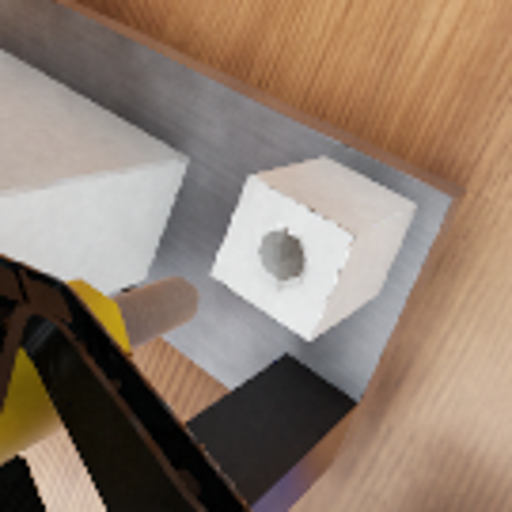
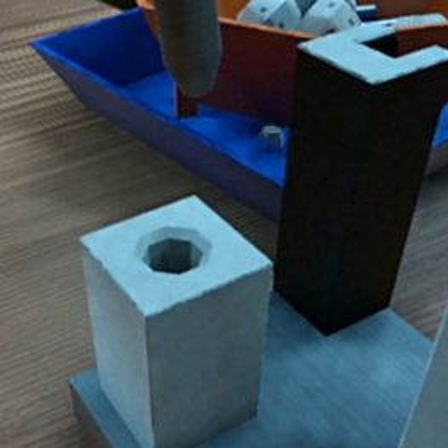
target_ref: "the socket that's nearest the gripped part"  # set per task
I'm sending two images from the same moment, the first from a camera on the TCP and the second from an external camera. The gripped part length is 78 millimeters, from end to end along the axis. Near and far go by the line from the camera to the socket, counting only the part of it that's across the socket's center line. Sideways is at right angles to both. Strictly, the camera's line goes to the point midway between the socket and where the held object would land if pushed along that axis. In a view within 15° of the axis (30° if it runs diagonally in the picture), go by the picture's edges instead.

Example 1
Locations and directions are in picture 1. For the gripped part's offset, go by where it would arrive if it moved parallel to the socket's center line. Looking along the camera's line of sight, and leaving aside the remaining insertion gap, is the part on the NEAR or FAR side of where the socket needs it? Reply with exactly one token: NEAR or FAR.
FAR
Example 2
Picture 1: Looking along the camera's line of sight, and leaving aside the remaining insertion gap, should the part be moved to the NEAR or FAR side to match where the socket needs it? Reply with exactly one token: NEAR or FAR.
NEAR
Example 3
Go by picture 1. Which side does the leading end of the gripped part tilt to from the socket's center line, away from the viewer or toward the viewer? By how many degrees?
away, 8°
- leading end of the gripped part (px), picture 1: (189, 295)
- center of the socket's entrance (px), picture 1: (278, 256)
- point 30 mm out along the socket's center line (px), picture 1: (202, 290)
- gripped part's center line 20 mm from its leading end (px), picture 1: (134, 318)
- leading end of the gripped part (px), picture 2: (197, 91)
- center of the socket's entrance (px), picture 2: (172, 249)
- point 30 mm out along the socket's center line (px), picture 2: (168, 77)
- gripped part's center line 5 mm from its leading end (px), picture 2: (192, 56)
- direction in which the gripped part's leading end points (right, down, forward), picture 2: [0.19, 0.73, 0.65]
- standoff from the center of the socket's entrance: 28.2 mm
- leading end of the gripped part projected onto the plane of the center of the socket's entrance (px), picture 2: (196, 251)
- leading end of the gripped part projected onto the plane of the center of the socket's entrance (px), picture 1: (261, 262)
